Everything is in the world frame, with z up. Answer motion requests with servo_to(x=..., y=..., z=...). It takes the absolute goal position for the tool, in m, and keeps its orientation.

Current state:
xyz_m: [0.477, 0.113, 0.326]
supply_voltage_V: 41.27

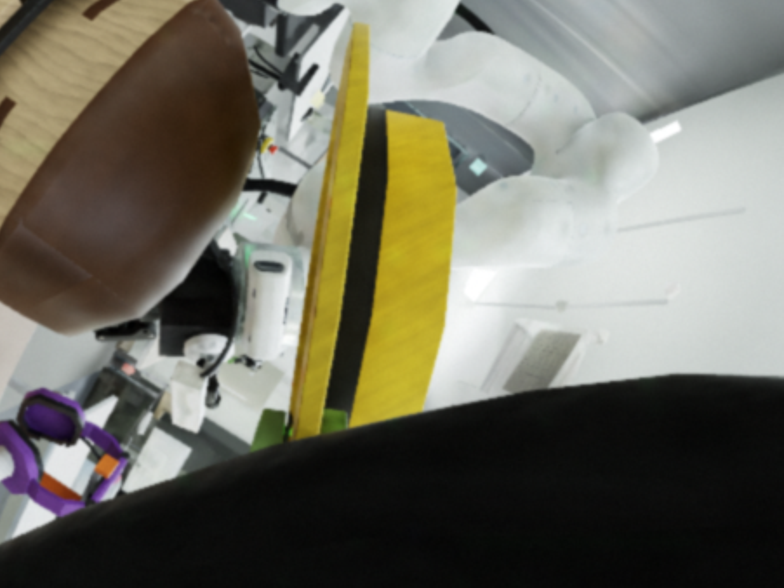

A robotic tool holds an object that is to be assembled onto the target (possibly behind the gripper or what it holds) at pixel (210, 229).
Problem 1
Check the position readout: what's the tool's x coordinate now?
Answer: 0.477 m

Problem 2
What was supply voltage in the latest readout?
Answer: 41.27 V

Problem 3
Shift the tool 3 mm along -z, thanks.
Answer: servo_to(x=0.477, y=0.113, z=0.323)
